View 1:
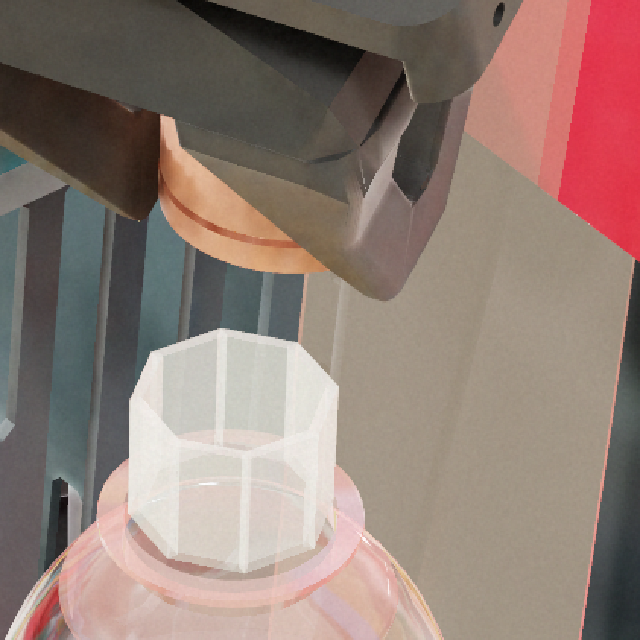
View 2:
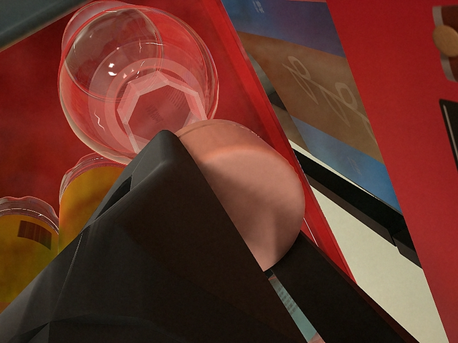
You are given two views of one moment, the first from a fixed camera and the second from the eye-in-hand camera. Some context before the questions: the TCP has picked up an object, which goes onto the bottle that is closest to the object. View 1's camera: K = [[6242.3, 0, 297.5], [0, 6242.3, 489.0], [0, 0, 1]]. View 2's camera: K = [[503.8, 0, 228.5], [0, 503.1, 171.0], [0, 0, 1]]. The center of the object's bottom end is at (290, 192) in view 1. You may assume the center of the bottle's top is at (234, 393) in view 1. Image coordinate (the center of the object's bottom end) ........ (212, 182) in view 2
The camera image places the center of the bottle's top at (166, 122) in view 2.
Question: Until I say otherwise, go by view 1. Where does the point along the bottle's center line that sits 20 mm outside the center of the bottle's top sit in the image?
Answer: (238, 256)

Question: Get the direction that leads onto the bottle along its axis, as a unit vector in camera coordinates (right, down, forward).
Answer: [-0.03, 0.77, 0.64]

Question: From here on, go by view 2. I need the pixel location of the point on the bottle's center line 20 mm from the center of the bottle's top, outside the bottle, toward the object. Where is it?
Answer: (181, 142)

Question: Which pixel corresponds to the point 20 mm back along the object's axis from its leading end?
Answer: (238, 218)

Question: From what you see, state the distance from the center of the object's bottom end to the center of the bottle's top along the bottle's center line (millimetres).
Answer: 33.3 mm

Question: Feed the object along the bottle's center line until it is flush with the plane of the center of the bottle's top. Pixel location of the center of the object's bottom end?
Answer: (182, 143)

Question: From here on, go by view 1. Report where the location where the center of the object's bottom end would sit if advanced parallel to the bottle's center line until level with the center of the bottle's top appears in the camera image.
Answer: (282, 422)

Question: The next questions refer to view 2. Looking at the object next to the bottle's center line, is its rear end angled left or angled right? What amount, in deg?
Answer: 0°

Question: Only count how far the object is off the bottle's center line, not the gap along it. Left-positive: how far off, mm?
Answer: -4.3 mm

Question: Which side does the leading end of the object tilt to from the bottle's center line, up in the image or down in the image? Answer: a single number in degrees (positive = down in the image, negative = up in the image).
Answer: 0

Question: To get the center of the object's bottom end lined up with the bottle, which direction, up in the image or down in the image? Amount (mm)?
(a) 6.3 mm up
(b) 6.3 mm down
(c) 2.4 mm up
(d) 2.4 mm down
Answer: a

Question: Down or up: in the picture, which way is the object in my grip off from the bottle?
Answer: down

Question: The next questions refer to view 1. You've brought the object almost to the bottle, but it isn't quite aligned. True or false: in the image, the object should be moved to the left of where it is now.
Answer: True

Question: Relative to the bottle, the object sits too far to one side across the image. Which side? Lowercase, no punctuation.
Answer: right

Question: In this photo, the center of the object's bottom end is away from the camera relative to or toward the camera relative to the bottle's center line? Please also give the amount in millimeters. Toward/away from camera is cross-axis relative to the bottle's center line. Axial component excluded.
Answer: toward, 5.1 mm
